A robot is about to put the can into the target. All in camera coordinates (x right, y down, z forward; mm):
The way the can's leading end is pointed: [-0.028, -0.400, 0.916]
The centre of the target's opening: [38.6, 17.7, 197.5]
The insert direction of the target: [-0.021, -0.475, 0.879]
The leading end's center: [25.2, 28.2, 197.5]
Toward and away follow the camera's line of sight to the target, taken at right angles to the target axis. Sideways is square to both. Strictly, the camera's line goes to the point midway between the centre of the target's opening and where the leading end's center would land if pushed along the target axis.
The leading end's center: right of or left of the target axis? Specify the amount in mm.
left, 16 mm
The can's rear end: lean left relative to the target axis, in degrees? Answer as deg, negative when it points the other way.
-2
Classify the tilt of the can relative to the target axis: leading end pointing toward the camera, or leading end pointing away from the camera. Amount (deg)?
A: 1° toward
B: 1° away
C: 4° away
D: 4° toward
C
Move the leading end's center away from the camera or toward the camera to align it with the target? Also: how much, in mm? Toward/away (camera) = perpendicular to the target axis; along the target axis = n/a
toward, 5 mm
